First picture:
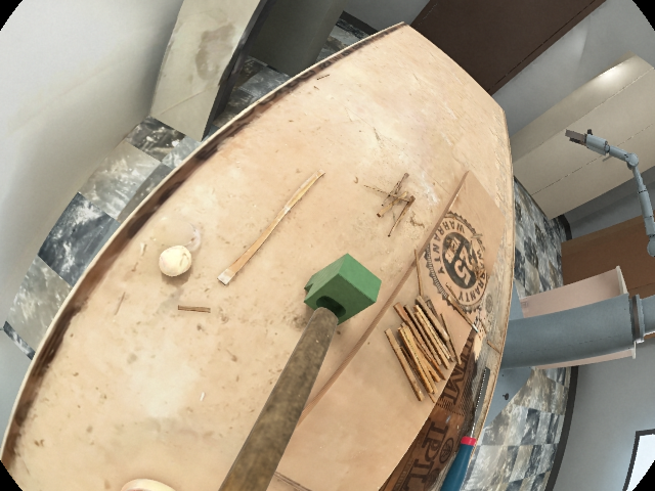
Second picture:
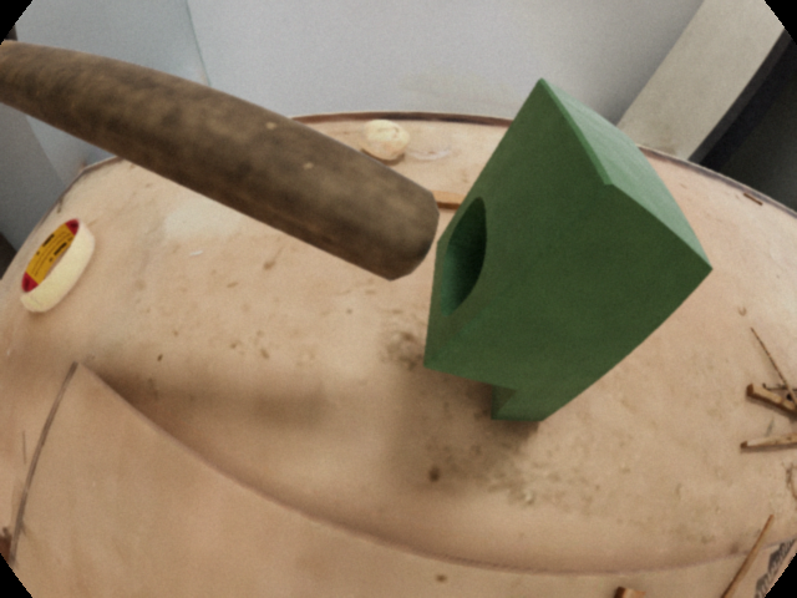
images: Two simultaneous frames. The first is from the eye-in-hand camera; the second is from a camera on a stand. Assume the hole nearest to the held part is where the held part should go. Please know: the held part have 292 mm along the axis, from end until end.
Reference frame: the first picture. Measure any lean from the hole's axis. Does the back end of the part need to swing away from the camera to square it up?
Yes

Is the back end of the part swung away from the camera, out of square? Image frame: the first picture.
No

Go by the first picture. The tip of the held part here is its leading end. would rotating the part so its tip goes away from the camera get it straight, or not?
no
